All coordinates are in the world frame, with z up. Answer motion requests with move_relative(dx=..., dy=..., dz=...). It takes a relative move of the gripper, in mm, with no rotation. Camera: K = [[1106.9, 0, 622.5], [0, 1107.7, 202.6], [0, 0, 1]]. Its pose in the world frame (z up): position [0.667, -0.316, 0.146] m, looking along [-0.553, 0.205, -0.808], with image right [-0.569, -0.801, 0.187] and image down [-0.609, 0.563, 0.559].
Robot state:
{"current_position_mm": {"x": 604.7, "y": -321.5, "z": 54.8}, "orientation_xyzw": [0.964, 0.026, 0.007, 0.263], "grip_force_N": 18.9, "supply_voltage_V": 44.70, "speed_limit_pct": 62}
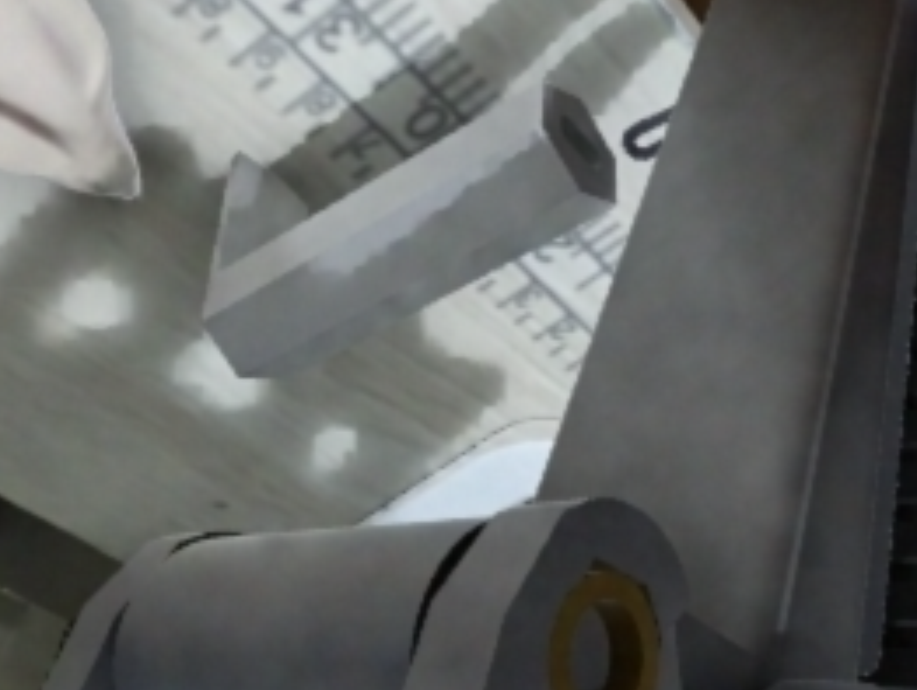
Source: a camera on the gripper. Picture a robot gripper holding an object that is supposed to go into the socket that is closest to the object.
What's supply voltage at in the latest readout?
44.70 V

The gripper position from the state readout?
{"x": 604.7, "y": -321.5, "z": 54.8}

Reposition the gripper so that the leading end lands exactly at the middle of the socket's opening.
move_relative(dx=2.9, dy=3.6, dz=-2.2)

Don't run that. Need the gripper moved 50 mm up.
move_relative(dx=0.0, dy=0.0, dz=50.0)
